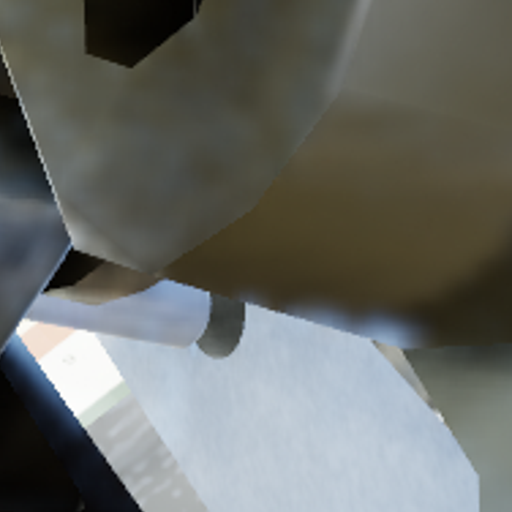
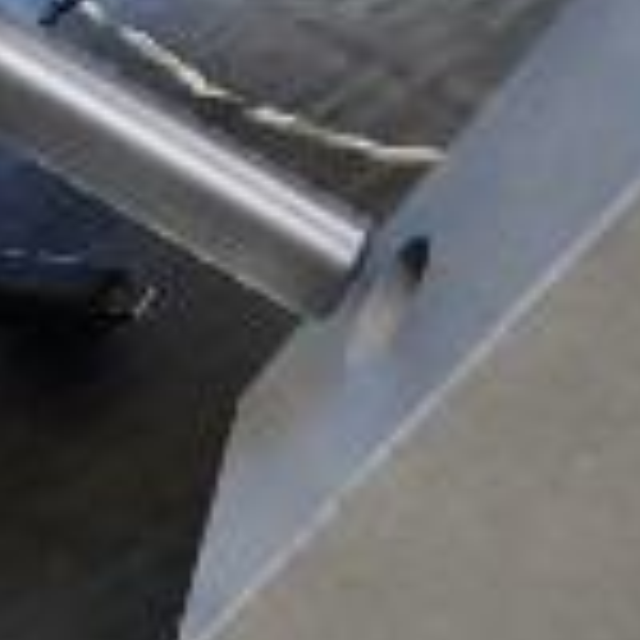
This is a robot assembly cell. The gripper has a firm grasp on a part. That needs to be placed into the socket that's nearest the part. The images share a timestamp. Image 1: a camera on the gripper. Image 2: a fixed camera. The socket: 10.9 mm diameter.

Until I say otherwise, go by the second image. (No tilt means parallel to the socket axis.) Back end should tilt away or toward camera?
toward
